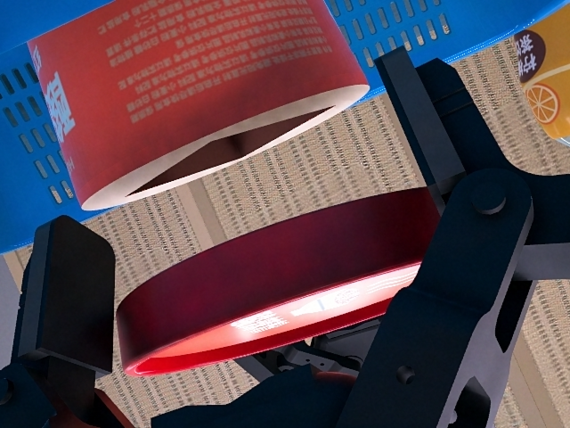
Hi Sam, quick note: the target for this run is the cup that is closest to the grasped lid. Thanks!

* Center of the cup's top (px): (229, 151)
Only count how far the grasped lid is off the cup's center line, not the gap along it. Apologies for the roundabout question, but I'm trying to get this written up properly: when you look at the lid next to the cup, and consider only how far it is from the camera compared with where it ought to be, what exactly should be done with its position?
Move it farther from the camera
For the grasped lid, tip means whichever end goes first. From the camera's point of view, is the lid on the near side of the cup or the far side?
The near side.
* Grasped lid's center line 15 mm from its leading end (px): (324, 314)
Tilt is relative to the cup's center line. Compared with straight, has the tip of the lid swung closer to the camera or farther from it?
farther
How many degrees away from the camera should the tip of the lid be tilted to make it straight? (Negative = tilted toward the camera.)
-19°
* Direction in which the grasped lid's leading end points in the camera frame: [-0.28, -0.91, 0.30]
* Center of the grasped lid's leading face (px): (309, 267)
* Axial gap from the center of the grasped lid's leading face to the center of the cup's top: 46 mm
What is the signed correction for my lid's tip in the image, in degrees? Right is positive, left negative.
-6°
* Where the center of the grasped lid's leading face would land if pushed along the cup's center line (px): (251, 130)
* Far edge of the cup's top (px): (237, 162)
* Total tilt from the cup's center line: 20 deg
